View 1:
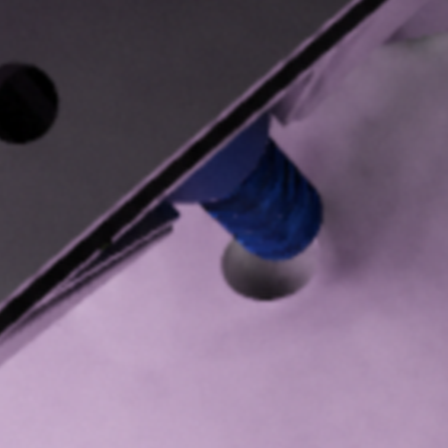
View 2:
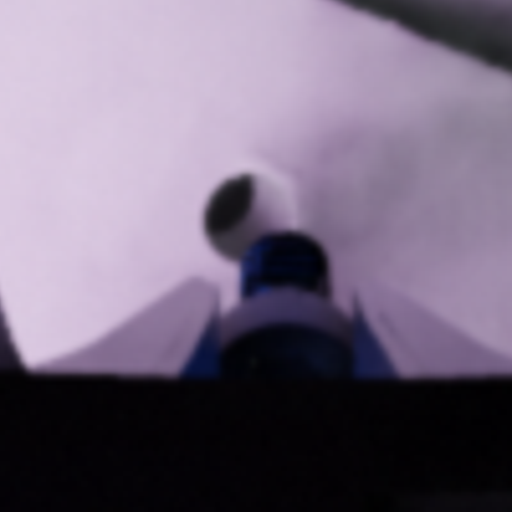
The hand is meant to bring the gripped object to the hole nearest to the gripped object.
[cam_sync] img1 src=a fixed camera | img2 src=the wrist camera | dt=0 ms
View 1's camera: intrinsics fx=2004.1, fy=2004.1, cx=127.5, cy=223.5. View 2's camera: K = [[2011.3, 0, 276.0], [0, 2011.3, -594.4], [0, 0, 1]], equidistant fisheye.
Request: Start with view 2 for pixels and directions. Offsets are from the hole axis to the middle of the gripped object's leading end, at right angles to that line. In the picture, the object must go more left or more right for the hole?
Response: More left

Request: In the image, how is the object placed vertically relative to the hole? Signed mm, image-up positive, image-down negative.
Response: -3.0 mm

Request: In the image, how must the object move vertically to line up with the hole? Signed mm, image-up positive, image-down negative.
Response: +3.0 mm

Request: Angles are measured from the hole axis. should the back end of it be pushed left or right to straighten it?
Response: right

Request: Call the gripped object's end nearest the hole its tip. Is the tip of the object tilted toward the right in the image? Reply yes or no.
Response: yes

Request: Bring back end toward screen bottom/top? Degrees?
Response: Toward screen top, 8°

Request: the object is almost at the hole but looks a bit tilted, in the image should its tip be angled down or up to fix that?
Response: its tip should be angled down.

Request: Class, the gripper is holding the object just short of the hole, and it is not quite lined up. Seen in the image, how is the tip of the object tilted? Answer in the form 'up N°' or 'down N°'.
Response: up 8°
